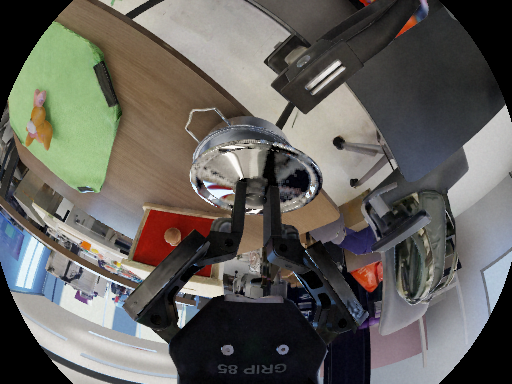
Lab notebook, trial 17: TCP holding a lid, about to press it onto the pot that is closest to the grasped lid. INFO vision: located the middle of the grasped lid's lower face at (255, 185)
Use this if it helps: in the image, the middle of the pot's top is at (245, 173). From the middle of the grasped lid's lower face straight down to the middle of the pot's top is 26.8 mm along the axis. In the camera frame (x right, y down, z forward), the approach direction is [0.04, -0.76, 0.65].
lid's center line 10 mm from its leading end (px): (255, 197)
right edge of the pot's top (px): (298, 178)
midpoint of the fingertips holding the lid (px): (255, 193)
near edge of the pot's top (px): (248, 125)
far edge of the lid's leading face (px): (252, 209)
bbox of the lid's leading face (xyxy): [198, 145, 313, 209]
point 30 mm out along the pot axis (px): (242, 199)
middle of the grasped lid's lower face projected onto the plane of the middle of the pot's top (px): (256, 162)
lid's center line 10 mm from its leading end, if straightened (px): (255, 195)

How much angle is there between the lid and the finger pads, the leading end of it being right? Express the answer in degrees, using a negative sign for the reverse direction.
0

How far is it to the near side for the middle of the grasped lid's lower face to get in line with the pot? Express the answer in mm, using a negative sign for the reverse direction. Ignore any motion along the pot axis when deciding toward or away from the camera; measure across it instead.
-14.4

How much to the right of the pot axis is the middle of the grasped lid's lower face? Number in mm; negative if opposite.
9.5

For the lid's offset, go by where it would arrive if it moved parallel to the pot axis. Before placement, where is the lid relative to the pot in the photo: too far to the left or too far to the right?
It's too far to the right.

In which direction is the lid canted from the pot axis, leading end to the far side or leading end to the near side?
near side

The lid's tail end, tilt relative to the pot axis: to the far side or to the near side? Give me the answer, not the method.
far side
